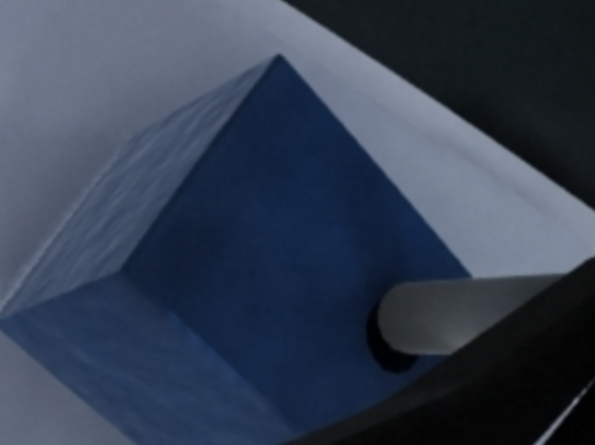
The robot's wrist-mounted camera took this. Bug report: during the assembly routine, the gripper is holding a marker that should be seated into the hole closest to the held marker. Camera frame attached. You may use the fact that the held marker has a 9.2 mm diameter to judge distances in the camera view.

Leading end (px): [402, 318]
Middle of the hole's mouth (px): [394, 335]
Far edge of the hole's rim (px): [419, 329]
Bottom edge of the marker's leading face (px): [406, 352]
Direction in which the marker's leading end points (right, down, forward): [-0.65, -0.02, 0.76]
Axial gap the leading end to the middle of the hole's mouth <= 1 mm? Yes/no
Yes
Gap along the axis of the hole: 1 mm
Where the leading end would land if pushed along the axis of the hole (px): [397, 319]
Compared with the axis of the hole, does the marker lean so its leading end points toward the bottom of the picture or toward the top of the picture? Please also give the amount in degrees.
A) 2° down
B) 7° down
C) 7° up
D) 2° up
C
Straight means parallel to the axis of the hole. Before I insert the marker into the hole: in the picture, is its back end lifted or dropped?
Dropped
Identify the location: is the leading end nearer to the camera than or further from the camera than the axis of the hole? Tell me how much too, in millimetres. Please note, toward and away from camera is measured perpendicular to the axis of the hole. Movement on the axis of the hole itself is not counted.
1 mm further
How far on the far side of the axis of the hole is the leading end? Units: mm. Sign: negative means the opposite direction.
1
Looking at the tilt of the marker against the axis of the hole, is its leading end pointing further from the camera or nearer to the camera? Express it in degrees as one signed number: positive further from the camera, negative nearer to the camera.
7
